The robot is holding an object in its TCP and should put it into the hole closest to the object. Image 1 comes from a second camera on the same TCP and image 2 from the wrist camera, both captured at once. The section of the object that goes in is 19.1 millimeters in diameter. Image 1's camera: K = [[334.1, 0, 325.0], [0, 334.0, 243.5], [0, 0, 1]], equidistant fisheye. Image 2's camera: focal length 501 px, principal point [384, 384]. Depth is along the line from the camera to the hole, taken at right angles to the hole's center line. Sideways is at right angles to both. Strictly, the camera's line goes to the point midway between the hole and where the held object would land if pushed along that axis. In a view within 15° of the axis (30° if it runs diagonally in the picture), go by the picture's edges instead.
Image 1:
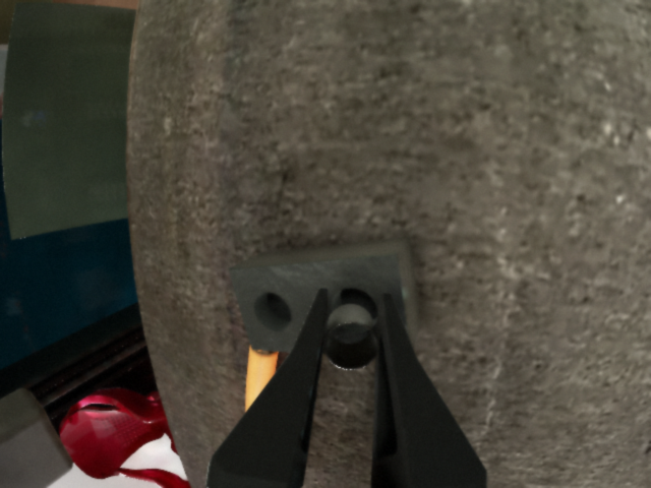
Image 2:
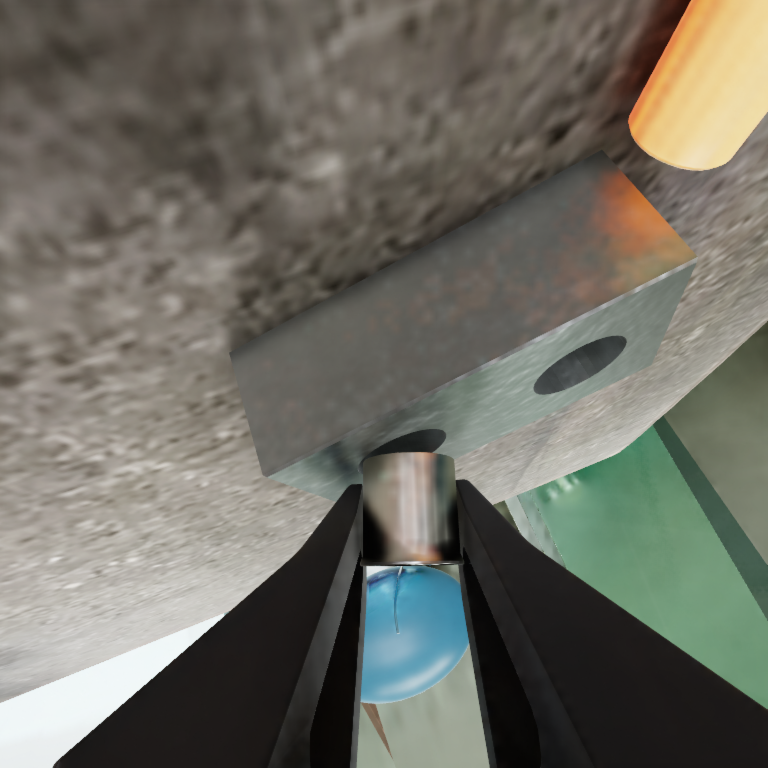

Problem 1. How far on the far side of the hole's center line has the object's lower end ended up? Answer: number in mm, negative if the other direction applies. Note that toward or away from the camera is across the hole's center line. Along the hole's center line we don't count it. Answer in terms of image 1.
4.3
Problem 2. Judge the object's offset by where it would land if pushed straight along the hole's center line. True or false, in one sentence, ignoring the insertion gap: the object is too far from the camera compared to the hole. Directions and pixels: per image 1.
True, it is too far from the camera.
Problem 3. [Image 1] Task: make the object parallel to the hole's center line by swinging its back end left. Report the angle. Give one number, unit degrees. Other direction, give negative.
15
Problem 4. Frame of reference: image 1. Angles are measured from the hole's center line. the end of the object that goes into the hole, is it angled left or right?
left
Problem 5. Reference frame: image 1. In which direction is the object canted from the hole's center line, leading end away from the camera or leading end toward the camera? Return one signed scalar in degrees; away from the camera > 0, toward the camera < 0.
15
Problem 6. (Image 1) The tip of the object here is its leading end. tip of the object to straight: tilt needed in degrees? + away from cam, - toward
-15°
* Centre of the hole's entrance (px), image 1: [353, 311]
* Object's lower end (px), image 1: [350, 324]
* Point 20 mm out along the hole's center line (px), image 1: [336, 333]
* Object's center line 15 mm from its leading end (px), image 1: [351, 340]
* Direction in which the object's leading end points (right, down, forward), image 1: [0.04, -0.17, 0.98]
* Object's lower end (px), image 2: [408, 461]
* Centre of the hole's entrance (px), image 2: [402, 453]
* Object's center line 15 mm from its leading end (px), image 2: [411, 536]
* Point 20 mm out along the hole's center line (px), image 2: [439, 540]
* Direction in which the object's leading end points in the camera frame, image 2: [-0.02, -0.94, 0.35]
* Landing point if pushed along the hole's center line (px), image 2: [401, 446]
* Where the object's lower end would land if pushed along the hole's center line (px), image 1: [353, 320]
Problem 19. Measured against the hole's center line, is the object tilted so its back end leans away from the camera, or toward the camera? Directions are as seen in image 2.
Away
